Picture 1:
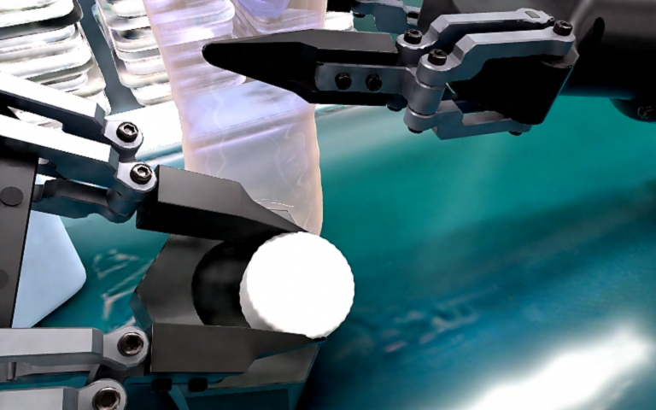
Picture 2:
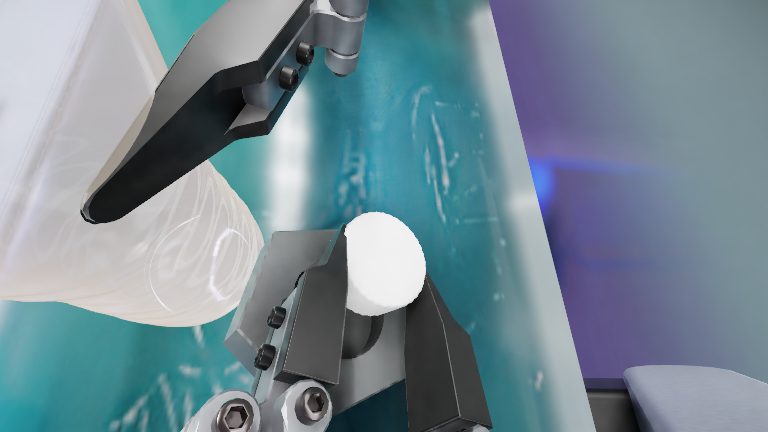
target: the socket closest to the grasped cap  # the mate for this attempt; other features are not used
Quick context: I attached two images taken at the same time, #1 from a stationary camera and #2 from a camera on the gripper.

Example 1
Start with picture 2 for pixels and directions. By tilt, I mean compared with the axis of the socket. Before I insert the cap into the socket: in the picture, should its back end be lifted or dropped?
Lifted
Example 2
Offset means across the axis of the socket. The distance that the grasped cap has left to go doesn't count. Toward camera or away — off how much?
13.1 mm away from the camera.
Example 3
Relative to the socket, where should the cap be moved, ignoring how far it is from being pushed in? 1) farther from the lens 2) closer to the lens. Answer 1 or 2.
2
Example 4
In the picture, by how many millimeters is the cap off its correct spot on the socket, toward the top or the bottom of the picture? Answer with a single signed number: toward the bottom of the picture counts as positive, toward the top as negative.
-5.3 mm
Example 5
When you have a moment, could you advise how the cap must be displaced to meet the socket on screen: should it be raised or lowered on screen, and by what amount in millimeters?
Lowered, 5.3 mm
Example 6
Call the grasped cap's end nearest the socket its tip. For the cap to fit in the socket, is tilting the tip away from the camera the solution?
No
